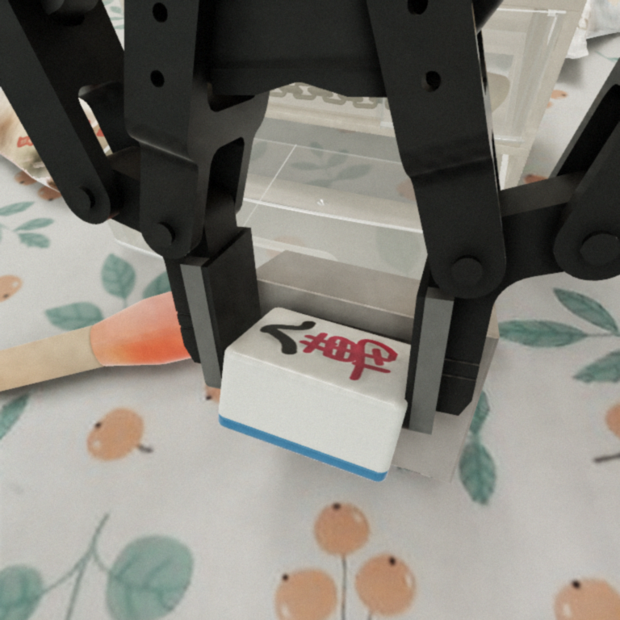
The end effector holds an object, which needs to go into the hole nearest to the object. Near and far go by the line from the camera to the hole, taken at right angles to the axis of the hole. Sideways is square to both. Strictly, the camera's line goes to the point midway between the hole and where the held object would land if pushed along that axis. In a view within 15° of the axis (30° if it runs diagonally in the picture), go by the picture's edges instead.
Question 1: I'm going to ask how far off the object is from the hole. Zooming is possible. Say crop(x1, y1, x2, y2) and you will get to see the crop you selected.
crop(210, 180, 500, 470)
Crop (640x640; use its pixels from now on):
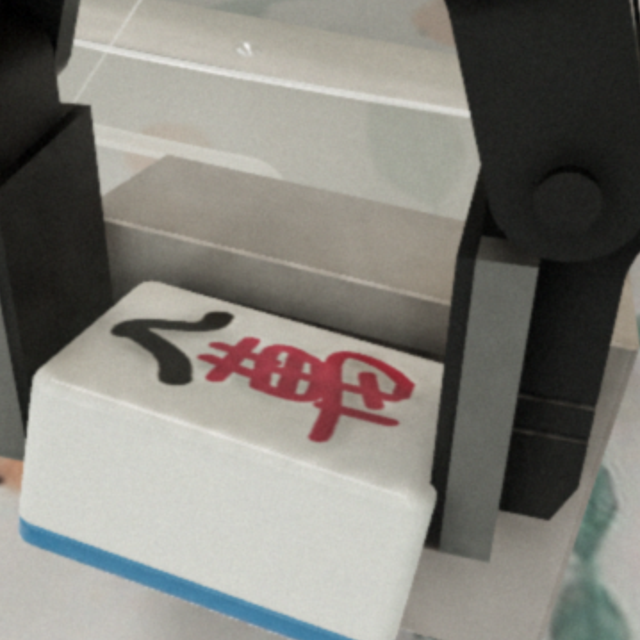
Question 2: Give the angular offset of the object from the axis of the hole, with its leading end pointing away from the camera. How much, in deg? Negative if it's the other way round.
0.8
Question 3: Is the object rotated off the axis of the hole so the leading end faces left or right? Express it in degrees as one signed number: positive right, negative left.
0.7
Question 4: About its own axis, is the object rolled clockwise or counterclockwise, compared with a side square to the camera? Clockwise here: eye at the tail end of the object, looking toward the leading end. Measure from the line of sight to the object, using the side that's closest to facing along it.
Counterclockwise
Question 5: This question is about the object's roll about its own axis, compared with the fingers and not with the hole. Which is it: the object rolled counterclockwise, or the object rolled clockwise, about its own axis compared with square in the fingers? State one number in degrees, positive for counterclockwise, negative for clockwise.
-7.5
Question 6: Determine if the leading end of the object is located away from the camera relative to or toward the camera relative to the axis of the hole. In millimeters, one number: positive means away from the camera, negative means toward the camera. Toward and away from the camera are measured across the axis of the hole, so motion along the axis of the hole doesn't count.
-2
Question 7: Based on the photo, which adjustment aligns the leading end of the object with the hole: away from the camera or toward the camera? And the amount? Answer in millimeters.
Away, 2 mm
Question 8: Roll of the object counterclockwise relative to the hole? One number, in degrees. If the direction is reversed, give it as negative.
-1.5
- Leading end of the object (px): (284, 392)
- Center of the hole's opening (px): (284, 395)
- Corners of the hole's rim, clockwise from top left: (139, 277), (471, 362), (431, 514), (123, 423)
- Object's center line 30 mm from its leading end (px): (210, 513)
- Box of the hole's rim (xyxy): [123, 277, 471, 514]
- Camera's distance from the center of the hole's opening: 13.6 cm
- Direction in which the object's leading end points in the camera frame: [0.31, -0.33, 0.89]
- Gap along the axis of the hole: 2 mm
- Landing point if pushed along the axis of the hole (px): (288, 385)
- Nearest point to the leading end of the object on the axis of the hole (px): (280, 402)
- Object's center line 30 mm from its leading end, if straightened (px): (211, 517)
